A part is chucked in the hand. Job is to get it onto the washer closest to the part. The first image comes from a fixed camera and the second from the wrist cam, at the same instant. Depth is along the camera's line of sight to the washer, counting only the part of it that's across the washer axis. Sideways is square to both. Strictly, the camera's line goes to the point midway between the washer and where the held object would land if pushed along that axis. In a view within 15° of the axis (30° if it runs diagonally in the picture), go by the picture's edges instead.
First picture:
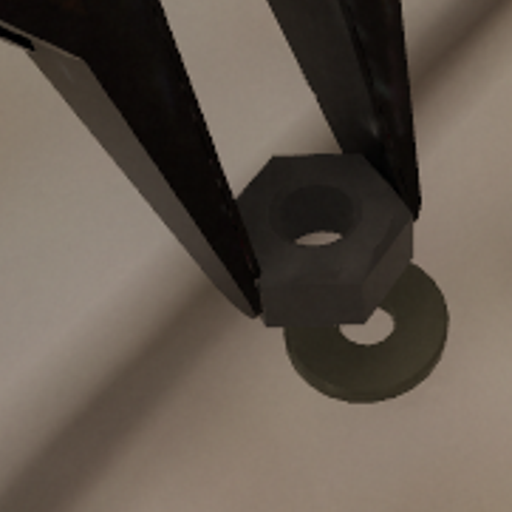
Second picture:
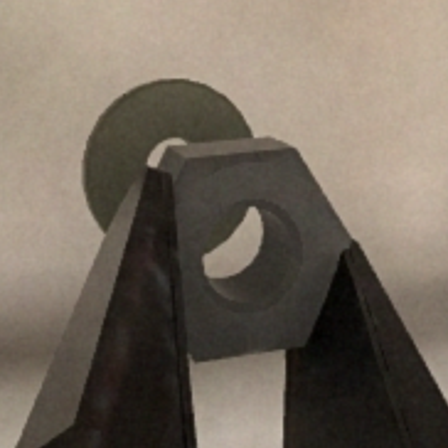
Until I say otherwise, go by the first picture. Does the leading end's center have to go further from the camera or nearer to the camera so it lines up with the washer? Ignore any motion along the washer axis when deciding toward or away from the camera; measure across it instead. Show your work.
The first picture: leading end at (320,264), washer at (367,319)
The second picture: leading end at (219,232), washer at (175,170)
Let g be the gap along the axis, d the offset away from the first picture's camera, and s the offset to the right in the first picture
s ≈ -4.4 mm
In the first picture it looks 5.1 mm out along the axis: 0.49 g + 0.87 d + 0.03 s = 5.1
In the second picture it looks 4.6 mm out along the axis: 0.31 g - 0.61 d - 0.73 s = 4.6
Solving: g = 7.7 mm, d = 1.7 mm
So: Nearer

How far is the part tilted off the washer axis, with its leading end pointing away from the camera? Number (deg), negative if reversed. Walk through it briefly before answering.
If it were straight, the part would be seen about 31° from end-on
It's seen about 37° from end-on
Its back end leans 37 - 31 = 6° further from the camera, so its leading end points nearer to the camera
So: -6

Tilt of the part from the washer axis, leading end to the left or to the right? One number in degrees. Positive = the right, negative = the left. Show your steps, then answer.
Leading end at (320,264)
10 mm back along its center line: (314,197)
If it were straight, that would be at (319,205)
The difference has a component of 4.8 px to the left
At about 11.55 px/mm, that's 4.8 / 11.55 = 0.4 mm
Its back end leans asin(0.4 / 10) = 2° that way, so its leading end points to the right
So: 2
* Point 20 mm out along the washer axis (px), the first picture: (369,206)
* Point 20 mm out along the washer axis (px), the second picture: (259,189)
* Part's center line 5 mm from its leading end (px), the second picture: (238,246)
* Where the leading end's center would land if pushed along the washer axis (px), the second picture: (189,221)
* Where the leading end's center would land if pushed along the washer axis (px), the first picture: (321,306)
